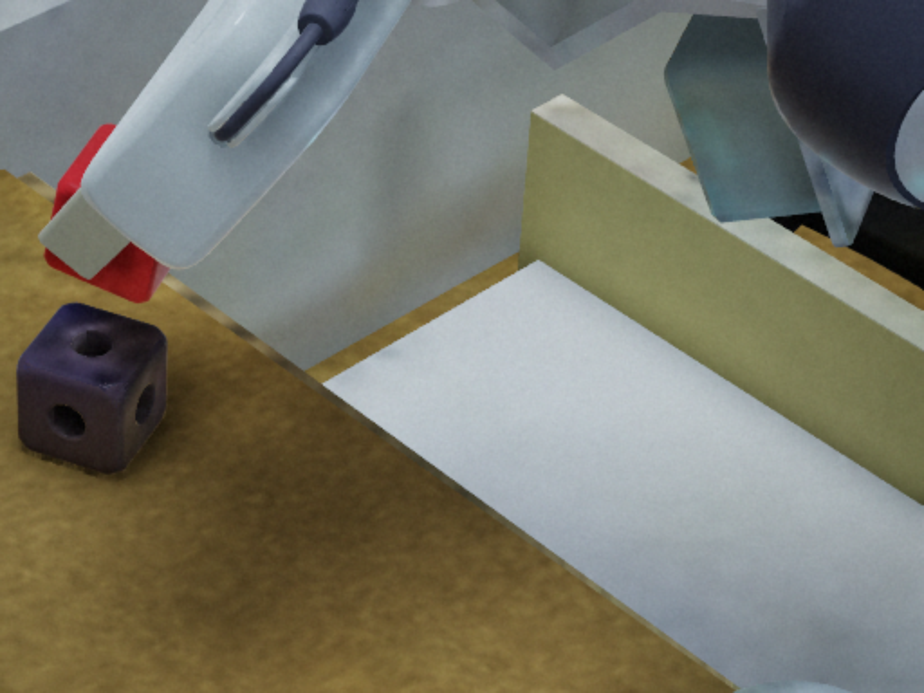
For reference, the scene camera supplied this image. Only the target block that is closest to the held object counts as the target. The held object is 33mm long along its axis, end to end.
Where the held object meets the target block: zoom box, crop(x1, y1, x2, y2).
crop(0, 170, 340, 510)
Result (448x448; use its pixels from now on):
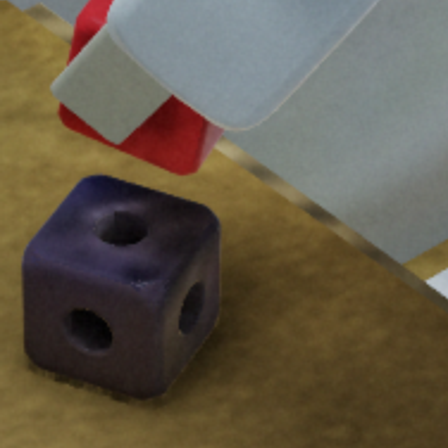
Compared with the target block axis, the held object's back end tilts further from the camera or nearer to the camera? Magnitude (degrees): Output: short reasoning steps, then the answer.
If it were straight, the held object would be seen about 52° from end-on
It's seen about 47° from end-on
Its back end leans 52 - 47 = 5° nearer to the camera, so its lower end points further from the camera
So: 5 deg nearer
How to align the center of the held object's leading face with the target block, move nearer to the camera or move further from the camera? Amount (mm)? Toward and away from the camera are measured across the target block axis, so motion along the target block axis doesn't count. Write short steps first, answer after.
Lower end at (151, 112), target block at (121, 227)
Gap along the axis ≈ 24.9 mm
Pushed straight on, it lands at (152, 200)
Its miss has a component of 26.5 px further from the camera
Scale that way ≈ 2.85 px/mm
Offset = 26.5 / 2.85 = 9.3 mm
So: 9.3 mm nearer
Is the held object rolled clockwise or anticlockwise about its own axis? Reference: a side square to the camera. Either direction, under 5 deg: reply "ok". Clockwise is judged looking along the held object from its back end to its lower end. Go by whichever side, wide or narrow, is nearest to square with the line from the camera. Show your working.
Across its lower end, its midline runs from (84, 84) to (219, 141)
Square to the camera, that would run from (78, 96) to (224, 128)
So it's rolled about 16° clockwise
So: clockwise
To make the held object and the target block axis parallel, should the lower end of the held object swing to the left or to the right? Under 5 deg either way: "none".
right
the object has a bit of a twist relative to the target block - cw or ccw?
ccw
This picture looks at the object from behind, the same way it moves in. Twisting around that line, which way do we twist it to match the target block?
Clockwise.
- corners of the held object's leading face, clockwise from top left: (115, 42), (248, 98), (189, 185), (53, 127)
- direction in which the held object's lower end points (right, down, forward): [-0.22, 0.70, 0.68]
